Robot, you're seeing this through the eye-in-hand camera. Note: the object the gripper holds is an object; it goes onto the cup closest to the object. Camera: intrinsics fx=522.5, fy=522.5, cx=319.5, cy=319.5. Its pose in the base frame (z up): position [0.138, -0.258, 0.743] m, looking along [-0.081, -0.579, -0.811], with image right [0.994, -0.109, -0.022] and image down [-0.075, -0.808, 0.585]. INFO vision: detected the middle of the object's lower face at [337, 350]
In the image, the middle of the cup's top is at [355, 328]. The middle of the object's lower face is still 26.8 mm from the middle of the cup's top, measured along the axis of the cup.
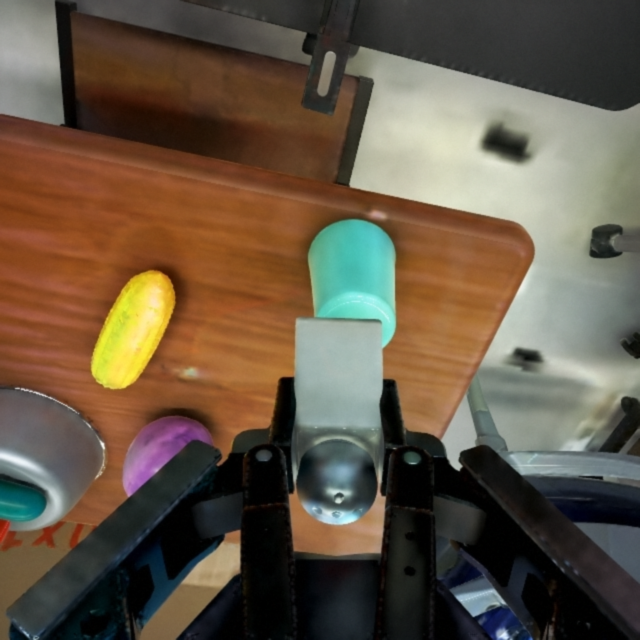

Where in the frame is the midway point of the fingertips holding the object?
[337, 398]

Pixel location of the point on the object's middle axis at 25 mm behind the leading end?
[337, 390]

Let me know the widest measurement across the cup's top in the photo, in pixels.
79 px

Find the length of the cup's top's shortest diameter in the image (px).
63 px

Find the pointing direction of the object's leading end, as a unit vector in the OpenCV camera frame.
[0.03, -0.57, 0.82]

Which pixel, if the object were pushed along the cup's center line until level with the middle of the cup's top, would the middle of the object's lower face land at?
[337, 314]

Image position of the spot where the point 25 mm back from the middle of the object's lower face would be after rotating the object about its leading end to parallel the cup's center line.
[337, 391]

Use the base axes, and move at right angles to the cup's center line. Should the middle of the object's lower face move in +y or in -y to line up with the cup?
-y

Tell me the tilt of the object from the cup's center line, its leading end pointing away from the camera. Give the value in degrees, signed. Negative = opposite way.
1

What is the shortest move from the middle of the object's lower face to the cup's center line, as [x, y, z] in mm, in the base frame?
[7.9, -8.8, 0.0]

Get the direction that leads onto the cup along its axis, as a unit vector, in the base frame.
[0.00, 0.00, -1.00]

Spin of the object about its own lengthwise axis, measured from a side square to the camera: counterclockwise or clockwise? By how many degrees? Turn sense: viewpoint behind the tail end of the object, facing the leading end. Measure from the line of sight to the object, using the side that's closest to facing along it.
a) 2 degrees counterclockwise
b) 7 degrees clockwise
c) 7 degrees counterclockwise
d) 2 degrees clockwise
d

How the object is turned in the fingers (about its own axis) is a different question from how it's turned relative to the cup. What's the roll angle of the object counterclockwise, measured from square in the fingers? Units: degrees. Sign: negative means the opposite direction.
-2

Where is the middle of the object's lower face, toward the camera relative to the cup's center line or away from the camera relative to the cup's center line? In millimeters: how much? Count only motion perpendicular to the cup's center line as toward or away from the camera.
toward, 8.4 mm

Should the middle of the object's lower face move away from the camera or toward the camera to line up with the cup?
away
